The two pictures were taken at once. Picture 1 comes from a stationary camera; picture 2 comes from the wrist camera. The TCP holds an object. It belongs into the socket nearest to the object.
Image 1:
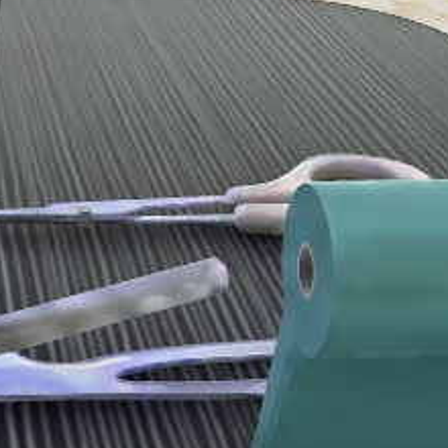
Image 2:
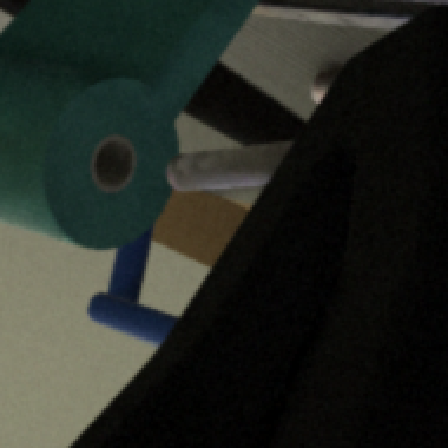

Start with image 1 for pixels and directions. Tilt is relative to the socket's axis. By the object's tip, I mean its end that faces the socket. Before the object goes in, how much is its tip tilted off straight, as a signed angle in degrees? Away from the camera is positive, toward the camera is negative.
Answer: +15°

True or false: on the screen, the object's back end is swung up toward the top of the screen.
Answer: False

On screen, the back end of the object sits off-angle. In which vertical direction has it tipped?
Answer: Down

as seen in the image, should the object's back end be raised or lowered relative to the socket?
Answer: it should be raised.

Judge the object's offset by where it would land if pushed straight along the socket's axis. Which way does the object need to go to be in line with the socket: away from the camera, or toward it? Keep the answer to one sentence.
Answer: It needs to go toward the camera.

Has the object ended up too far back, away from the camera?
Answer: Yes
